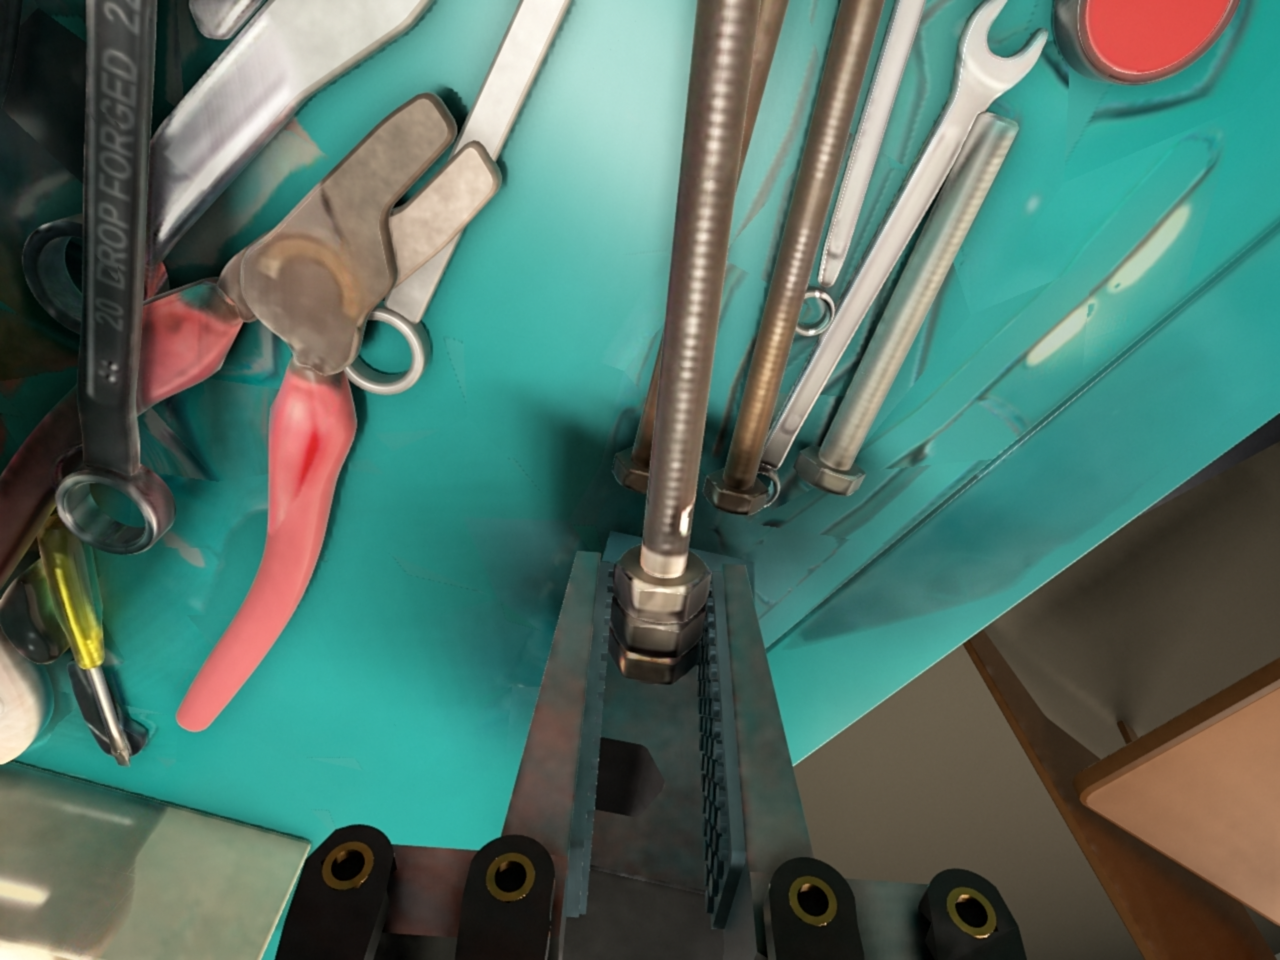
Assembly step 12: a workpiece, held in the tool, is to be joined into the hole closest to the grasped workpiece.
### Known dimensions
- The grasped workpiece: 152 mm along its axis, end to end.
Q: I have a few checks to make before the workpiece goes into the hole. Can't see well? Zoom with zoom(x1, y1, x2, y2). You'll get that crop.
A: zoom(370, 320, 950, 900)
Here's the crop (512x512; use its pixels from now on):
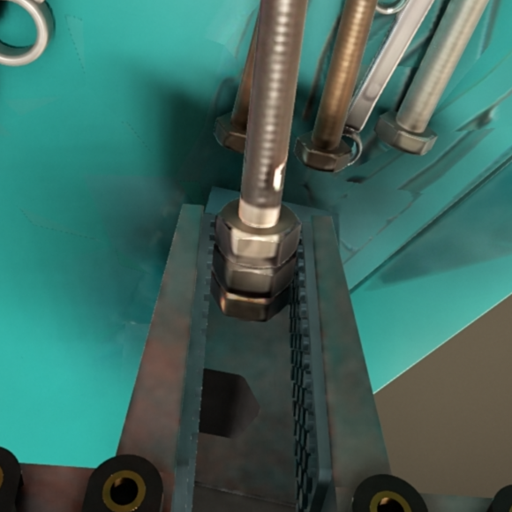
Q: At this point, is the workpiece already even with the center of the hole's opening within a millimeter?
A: No
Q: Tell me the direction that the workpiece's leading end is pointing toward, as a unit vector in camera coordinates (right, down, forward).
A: [-0.09, 0.89, 0.44]
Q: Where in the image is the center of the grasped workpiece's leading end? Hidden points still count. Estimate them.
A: x=249, y=298
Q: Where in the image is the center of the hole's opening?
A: x=218, y=401
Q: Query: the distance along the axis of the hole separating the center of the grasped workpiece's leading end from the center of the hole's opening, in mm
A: 24 mm
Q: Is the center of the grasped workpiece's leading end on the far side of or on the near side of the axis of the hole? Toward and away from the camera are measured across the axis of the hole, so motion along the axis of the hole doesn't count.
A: Far side
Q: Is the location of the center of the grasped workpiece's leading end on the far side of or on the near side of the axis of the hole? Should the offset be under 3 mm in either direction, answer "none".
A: Far side
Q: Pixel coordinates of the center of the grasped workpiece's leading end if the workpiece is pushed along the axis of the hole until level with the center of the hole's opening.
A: x=231, y=369
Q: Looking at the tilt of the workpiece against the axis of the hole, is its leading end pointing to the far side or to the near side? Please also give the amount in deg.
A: Near side, 3°
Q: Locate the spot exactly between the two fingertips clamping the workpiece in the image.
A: x=252, y=257
